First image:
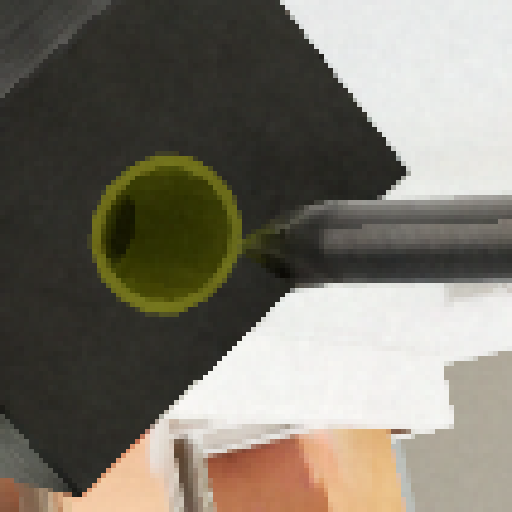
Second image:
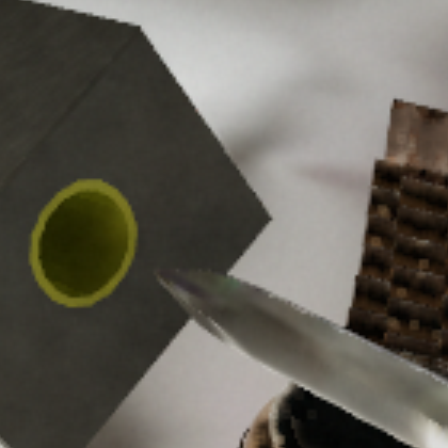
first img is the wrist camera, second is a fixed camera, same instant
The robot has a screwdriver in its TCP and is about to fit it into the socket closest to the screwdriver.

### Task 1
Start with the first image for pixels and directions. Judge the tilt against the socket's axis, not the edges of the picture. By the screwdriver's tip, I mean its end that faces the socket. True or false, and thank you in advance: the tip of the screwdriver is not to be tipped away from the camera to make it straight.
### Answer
True
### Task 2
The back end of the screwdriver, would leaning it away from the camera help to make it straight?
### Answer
Yes
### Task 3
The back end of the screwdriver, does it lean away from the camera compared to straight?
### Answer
No
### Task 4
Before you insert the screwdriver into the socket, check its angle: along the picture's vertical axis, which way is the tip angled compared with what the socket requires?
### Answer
Down
